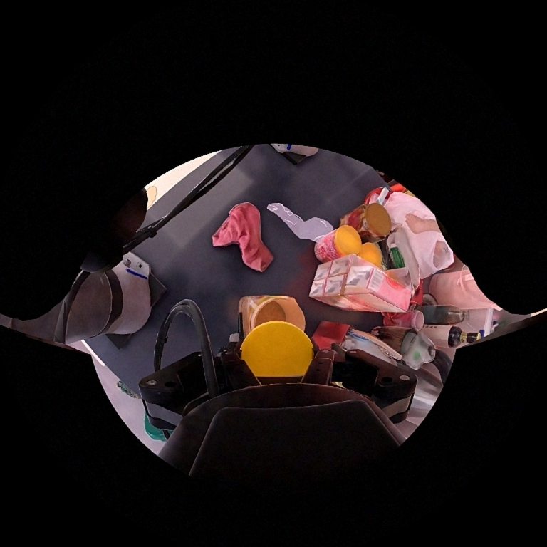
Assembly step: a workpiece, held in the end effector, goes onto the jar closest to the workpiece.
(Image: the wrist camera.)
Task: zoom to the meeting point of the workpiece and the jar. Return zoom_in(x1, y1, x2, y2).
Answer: zoom_in(180, 290, 340, 450)
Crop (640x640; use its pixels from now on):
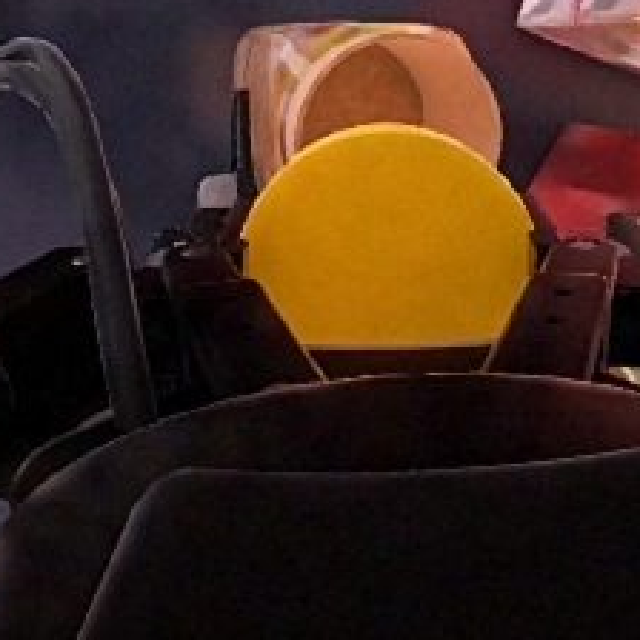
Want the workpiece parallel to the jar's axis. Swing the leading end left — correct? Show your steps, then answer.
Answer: Leading end at (386,260)
10 mm back along its center line: (388,272)
If it were straight, that would be at (402,273)
The difference has a component of 13.4 px left
At about 4.87 px/mm, that's 13.4 / 4.87 = 2.8 mm
Its back end leans asin(2.8 / 10) = 16° that way, so its leading end points right
=> Yes
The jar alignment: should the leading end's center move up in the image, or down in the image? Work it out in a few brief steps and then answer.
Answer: Leading end at (386,260), jar at (402,140)
Gap along the axis ≈ 28.9 mm
Pushed straight on, it lands at (351,229)
Its miss has a component of 85.7 px down in the image
Scale that way ≈ 3.95 px/mm
Offset = 85.7 / 3.95 = 21.7 mm
=> Up
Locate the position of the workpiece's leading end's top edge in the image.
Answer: (387,123)
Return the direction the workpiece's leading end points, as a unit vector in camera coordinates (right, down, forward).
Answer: [-0.01, 0.16, 0.99]
